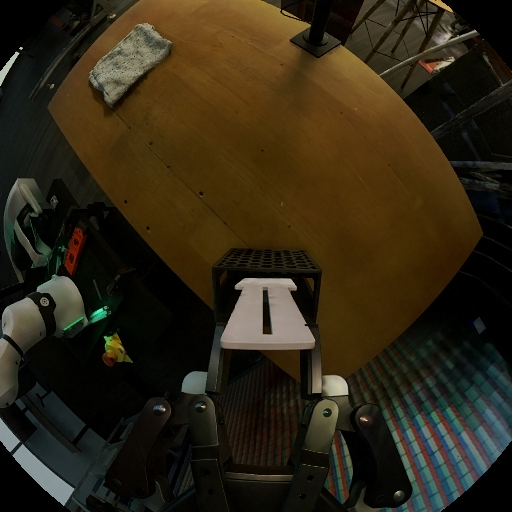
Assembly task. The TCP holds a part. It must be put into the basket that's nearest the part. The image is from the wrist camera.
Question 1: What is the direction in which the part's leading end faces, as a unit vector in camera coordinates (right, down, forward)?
[0.03, -0.04, 1.00]
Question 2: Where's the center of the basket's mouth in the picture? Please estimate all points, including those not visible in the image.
(265, 296)
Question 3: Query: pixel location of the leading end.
(267, 290)
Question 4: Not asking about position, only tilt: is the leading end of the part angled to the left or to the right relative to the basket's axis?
left
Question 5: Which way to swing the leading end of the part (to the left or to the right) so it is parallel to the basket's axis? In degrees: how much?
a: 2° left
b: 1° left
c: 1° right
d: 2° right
d
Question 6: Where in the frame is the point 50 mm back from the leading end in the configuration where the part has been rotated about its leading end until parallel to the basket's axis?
(266, 308)
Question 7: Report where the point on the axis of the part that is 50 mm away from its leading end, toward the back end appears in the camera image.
(268, 300)
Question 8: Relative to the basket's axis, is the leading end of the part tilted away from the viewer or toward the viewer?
away
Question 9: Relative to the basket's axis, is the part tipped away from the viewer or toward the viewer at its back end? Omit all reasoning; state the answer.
toward
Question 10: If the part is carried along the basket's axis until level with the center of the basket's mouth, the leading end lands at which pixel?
(267, 288)
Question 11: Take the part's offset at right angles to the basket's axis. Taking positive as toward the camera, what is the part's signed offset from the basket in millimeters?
+10.6 mm
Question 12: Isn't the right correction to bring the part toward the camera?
No
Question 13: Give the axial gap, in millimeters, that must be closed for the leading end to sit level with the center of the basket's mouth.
Unclear from this far: probably 0 to 20 mm. A closer look would settle it.
